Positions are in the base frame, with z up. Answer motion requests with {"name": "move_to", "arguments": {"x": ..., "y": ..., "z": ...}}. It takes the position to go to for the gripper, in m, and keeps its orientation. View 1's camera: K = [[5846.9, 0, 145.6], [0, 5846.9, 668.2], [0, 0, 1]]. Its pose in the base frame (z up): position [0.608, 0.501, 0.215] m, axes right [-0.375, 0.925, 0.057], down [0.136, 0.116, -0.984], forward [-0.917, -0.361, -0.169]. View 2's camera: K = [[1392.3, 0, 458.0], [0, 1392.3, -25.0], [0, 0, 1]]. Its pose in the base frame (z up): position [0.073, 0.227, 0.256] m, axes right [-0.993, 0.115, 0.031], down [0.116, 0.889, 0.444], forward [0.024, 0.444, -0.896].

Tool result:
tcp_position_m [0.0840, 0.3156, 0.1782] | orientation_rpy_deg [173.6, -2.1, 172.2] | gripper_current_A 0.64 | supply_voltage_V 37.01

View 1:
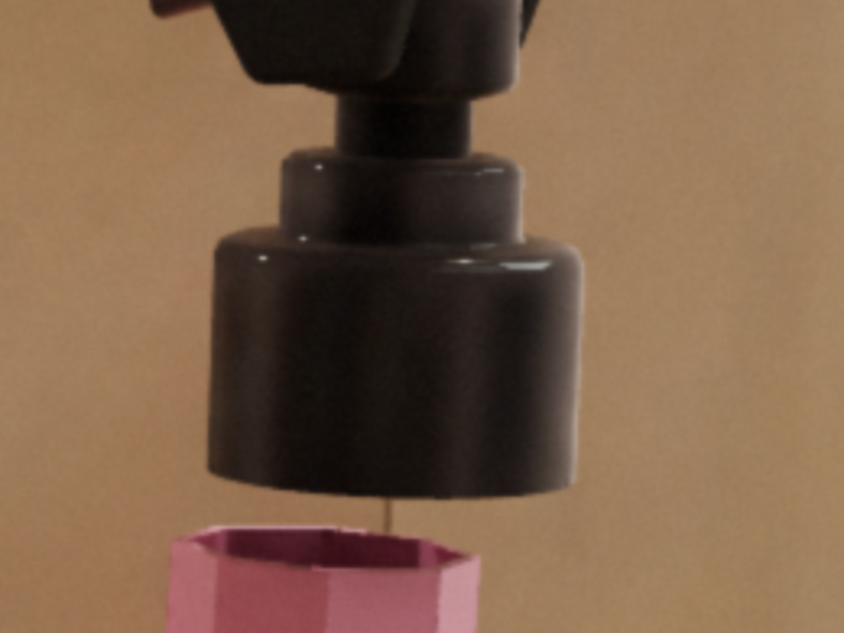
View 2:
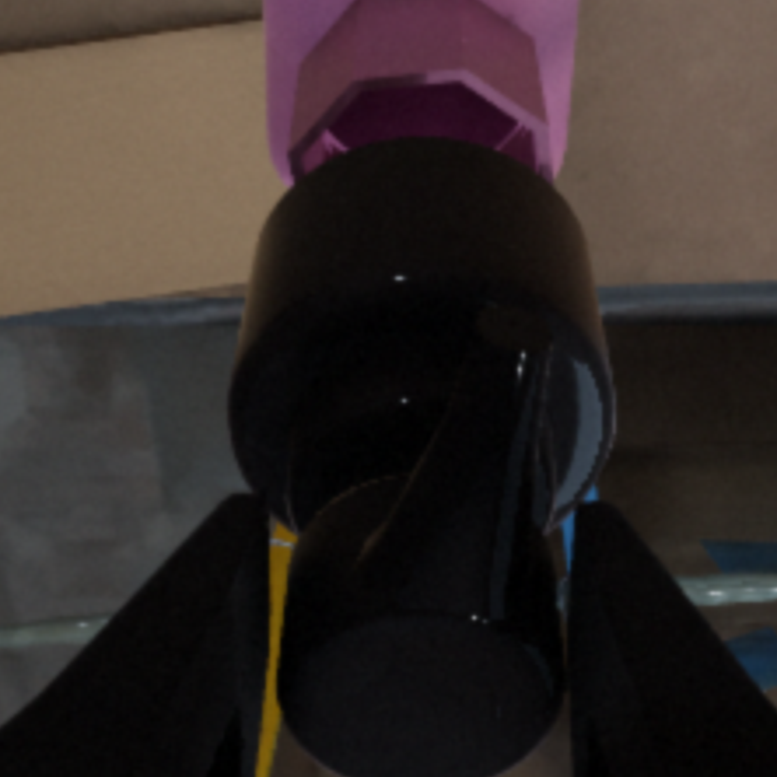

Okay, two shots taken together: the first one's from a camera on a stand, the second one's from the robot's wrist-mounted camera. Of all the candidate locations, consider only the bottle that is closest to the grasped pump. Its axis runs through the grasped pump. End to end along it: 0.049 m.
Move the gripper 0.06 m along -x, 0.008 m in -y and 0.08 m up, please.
{"name": "move_to", "arguments": {"x": 0.0240, "y": 0.3076, "z": 0.2582}}
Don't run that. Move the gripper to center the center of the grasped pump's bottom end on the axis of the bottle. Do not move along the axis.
{"name": "move_to", "arguments": {"x": 0.0830, "y": 0.3092, "z": 0.1782}}
